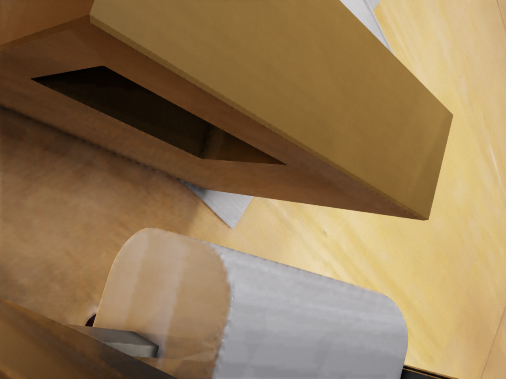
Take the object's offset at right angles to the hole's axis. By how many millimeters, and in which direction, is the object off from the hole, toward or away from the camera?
15 mm toward the camera
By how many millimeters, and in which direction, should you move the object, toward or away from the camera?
15 mm away from the camera
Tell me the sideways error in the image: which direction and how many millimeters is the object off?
Right, 26 mm
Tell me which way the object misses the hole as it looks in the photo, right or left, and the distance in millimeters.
Right, 26 millimeters
